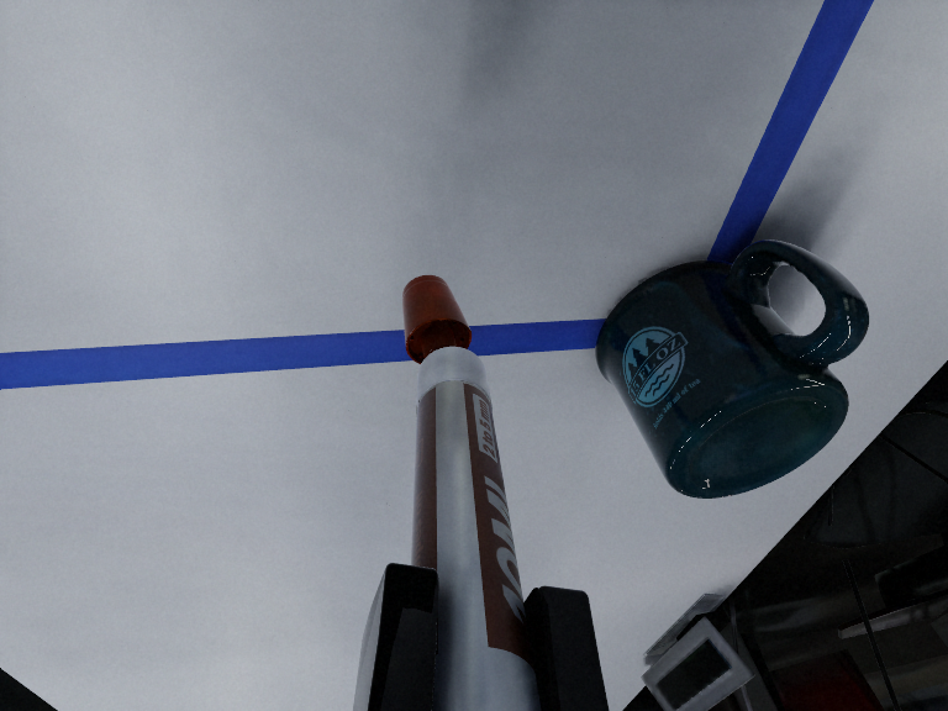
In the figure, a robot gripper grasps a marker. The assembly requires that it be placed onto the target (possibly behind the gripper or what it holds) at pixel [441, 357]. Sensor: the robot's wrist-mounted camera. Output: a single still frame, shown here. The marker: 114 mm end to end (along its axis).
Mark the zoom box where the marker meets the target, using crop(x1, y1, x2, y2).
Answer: crop(360, 280, 550, 470)
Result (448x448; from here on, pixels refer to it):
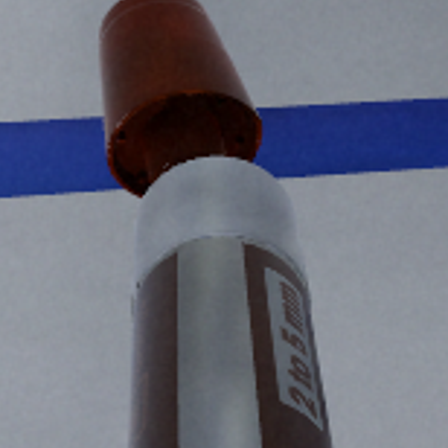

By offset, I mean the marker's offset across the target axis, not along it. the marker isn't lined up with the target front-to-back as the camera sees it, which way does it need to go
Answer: back, away from the camera

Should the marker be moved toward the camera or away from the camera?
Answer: away from the camera

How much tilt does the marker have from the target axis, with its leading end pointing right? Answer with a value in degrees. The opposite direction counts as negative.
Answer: 6

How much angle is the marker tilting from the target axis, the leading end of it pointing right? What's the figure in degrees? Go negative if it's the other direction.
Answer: 6

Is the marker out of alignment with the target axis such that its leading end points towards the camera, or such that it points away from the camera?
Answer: away

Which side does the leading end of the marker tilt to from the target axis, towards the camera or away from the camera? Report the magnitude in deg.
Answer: away, 17°
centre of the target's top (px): (191, 181)
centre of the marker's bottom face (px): (216, 227)
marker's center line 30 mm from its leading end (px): (226, 395)
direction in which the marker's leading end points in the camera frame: [-0.07, -0.47, 0.88]
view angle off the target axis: 45°
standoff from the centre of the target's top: 10 mm
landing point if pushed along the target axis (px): (200, 167)
